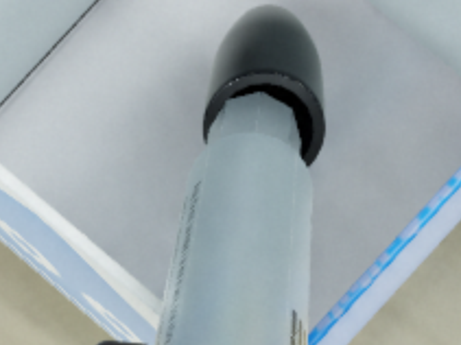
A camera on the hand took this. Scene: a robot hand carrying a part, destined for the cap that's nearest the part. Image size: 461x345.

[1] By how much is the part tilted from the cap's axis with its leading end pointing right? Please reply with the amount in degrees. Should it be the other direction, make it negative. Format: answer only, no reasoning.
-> +1.2
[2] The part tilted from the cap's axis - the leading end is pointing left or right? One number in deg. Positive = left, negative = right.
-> -1.2
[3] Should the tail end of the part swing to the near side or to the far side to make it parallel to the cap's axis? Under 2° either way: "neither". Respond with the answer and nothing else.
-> neither
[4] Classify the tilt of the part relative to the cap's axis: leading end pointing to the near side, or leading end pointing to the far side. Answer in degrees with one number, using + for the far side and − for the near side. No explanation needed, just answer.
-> +0.9
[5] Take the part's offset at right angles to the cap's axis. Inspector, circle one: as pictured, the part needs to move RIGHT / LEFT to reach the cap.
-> Right
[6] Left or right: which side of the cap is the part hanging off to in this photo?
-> left
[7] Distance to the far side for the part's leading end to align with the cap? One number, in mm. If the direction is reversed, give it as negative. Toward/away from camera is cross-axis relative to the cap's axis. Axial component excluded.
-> +0.1
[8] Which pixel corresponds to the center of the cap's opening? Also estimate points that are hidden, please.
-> (263, 130)
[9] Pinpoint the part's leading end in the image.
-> (255, 135)
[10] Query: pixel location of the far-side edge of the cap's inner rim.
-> (260, 176)
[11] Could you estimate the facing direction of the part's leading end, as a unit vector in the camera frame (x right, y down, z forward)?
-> [0.11, -0.52, 0.85]
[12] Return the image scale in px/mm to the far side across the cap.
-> 5.2
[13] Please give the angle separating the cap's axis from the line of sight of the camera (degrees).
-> 22.1
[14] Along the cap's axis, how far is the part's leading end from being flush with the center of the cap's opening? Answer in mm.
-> 2.5 mm
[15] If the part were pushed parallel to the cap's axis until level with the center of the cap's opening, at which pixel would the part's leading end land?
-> (255, 129)
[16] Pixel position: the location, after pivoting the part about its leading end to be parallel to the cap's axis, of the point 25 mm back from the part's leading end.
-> (251, 192)
